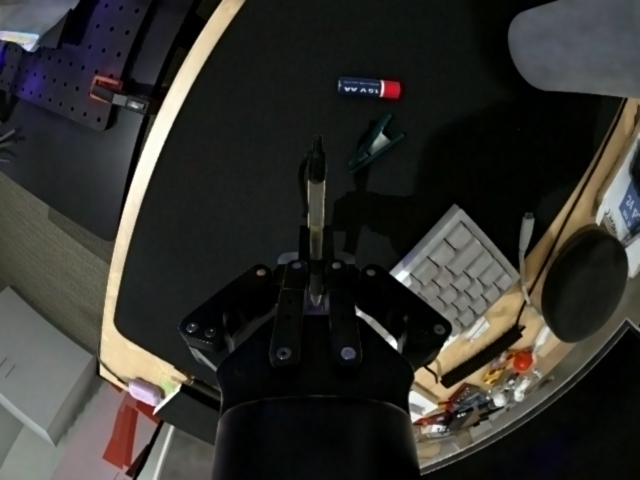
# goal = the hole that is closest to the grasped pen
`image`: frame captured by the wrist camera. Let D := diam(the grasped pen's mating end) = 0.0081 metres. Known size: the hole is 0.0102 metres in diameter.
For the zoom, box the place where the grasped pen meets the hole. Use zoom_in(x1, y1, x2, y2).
zoom_in(260, 230, 360, 330)
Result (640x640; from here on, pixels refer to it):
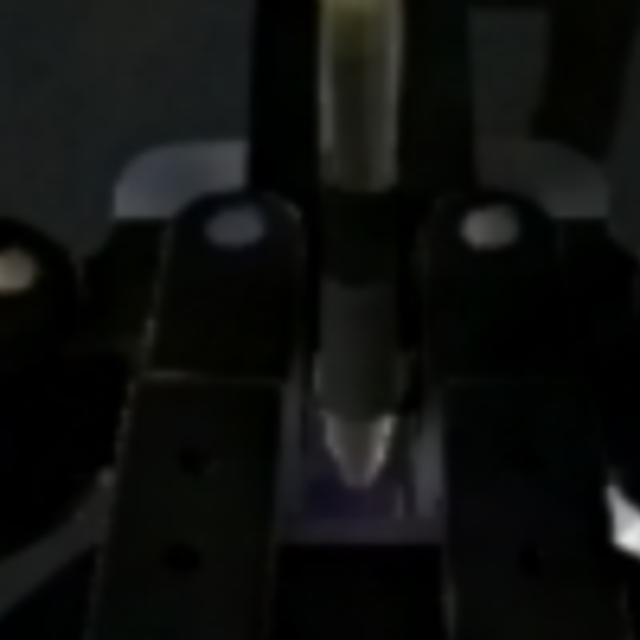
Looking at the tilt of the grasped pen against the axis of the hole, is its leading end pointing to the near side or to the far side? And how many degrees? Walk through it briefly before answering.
If it were straight, the grasped pen would be seen about 52° from end-on
It's seen about 39° from end-on
Its back end leans 52 - 39 = 13° to the near side, so its leading end points to the far side
Final answer: Far side, 13°
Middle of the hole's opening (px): [332, 498]
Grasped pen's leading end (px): [358, 477]
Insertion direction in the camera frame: [-0.02, 0.91, 0.42]
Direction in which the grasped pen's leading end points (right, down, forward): [-0.01, 0.79, 0.62]
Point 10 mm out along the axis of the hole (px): [332, 438]
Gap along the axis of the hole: 1.5 mm
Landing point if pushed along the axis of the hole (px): [358, 486]
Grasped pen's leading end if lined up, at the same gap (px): [332, 490]
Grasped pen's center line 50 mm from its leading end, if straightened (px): [361, 142]
